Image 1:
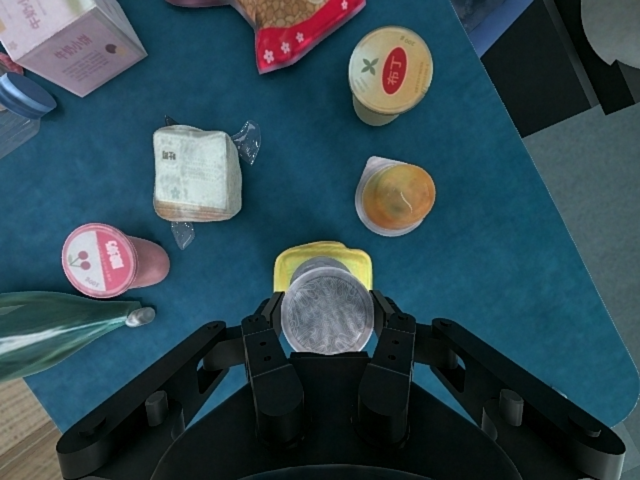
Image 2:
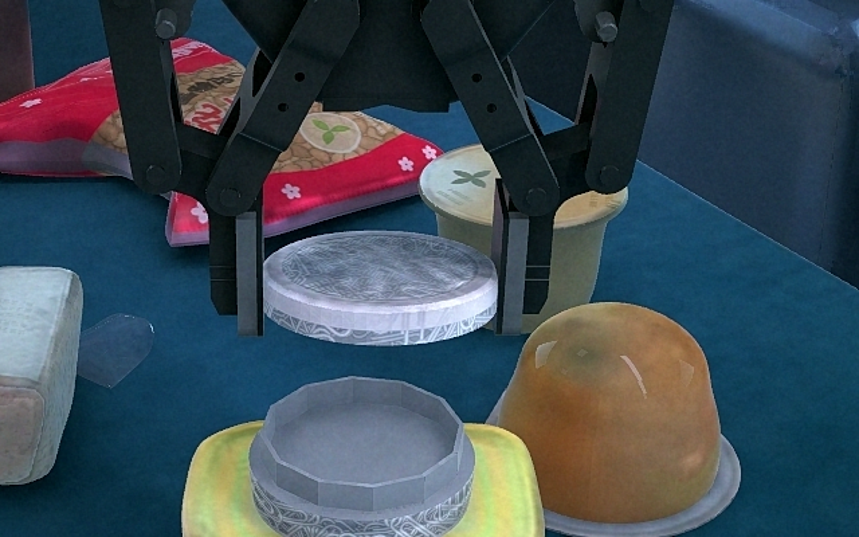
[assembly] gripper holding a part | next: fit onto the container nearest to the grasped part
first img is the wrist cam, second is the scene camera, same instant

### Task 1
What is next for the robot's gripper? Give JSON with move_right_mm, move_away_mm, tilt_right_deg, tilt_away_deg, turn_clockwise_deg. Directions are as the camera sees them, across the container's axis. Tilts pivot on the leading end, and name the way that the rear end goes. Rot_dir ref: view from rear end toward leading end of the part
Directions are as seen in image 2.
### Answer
{"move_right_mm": -4.0, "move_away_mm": -0.5, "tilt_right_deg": 0, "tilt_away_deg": -8, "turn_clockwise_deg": 0}
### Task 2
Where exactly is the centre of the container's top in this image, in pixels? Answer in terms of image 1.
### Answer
(322,292)
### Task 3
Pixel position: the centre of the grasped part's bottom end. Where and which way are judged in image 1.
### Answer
(327,311)
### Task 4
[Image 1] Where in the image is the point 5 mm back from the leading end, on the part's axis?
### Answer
(327,313)
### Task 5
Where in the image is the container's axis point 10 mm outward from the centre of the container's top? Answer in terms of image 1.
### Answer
(322,296)
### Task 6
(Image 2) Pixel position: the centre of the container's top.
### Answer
(362,429)
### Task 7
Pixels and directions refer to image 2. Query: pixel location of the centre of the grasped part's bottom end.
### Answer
(379,301)
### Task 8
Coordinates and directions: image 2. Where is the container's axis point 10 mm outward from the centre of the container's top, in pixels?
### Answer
(363,397)
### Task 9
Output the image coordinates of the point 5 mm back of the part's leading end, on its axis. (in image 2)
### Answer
(379,283)
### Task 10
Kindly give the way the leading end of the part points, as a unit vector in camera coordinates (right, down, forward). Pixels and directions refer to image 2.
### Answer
[-0.02, 0.94, 0.33]
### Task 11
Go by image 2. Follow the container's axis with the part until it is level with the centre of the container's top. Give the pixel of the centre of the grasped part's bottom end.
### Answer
(377,428)
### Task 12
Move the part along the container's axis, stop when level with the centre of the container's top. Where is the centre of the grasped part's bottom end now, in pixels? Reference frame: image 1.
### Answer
(326,292)
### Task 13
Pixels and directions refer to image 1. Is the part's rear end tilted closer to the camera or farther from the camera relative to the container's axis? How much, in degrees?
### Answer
8° closer
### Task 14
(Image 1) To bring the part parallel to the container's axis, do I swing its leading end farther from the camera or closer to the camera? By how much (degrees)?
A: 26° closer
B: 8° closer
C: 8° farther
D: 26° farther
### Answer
B
